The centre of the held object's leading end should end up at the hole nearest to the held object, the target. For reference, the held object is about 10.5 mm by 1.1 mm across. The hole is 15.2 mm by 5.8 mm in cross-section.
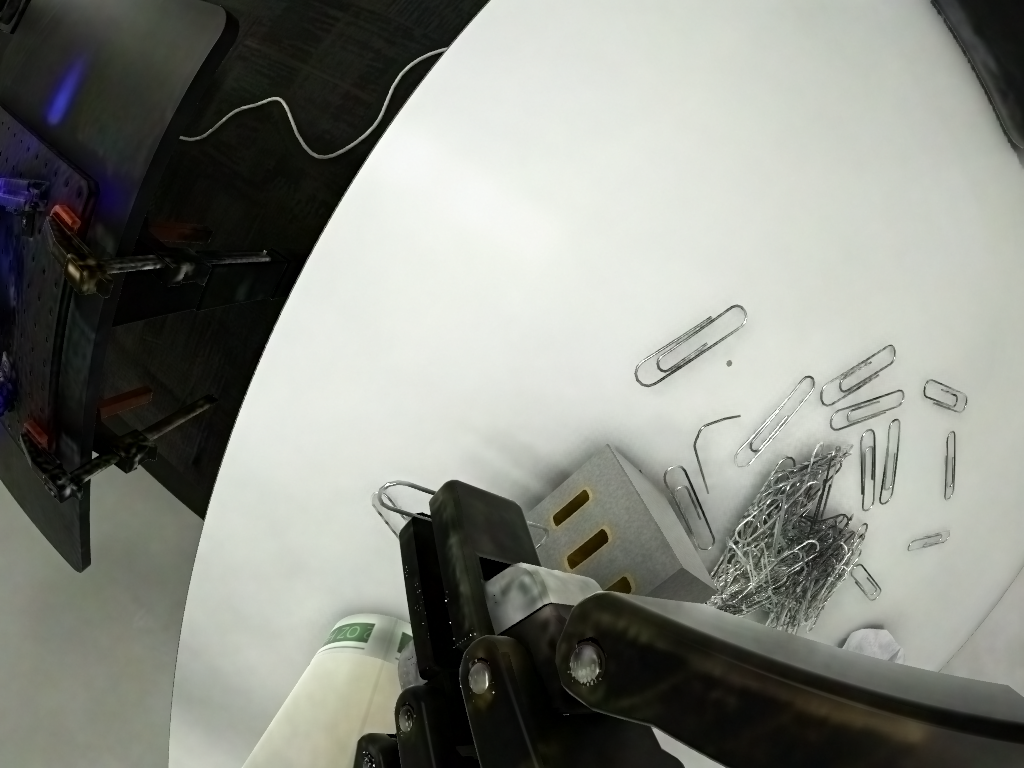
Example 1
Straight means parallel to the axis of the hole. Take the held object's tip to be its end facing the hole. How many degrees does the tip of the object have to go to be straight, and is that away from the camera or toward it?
7°, toward the camera

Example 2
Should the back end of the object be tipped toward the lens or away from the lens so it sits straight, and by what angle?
Away from the lens, 7°

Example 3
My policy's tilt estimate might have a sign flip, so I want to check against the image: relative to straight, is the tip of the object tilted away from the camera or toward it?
The tip is tilted away from the camera.

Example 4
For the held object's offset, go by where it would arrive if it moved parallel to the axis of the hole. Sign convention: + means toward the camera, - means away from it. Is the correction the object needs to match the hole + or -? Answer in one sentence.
The correction is -.

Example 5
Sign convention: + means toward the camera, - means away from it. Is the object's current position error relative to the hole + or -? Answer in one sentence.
The error is +.

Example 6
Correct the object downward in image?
No

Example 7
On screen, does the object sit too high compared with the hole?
No

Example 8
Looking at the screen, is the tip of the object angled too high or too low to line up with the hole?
Too high

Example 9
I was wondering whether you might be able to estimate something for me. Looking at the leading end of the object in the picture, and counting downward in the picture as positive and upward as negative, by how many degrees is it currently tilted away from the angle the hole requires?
-11°

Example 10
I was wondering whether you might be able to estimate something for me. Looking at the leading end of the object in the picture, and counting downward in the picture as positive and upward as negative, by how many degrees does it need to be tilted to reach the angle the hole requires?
+11°
